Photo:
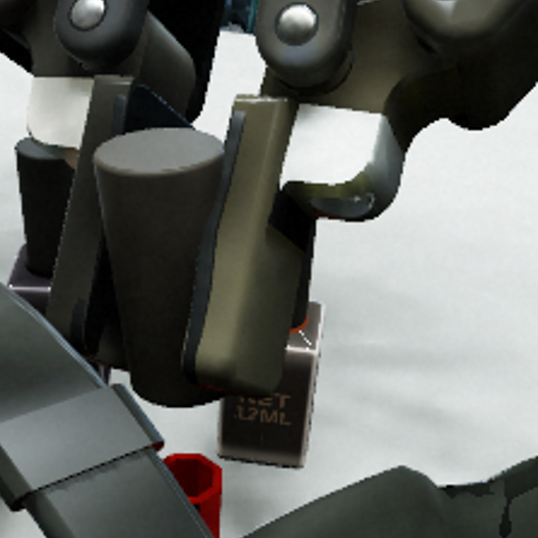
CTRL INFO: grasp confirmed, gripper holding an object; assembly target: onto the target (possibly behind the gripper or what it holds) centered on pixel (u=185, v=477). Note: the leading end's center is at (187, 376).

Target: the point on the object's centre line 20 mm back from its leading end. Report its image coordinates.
(172, 255)
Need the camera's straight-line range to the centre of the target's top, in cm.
14.7 cm
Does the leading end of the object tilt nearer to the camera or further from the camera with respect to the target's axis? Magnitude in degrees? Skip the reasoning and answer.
3° nearer
